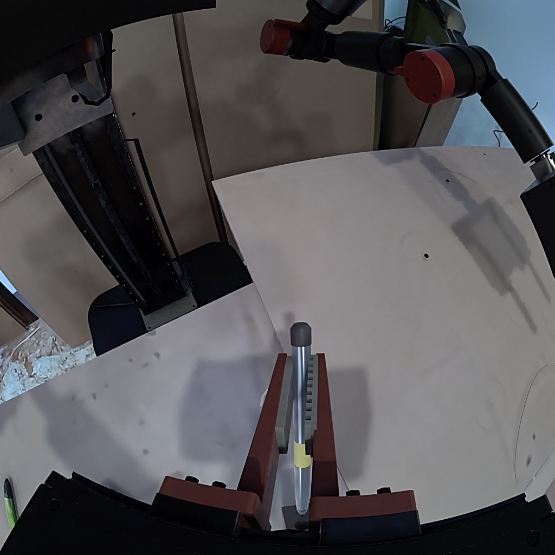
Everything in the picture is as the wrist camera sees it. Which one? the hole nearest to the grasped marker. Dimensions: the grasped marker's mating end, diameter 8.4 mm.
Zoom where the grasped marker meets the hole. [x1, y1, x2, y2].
[260, 455, 360, 555]
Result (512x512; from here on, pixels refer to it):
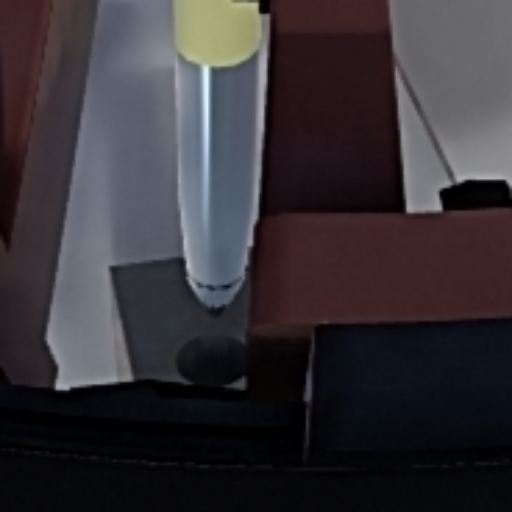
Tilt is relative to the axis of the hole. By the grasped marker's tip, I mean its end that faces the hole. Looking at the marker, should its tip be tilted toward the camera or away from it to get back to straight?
toward
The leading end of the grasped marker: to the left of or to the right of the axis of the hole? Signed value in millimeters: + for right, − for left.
0.4
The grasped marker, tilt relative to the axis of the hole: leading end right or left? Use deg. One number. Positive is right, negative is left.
-1
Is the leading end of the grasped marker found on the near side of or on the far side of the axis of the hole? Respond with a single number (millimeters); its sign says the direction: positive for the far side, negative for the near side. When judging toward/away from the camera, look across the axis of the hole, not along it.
-0.1
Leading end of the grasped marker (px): (215,311)
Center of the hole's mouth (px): (213,360)
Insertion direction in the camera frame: [0.05, 1.00, 0.00]
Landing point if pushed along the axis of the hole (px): (216,360)
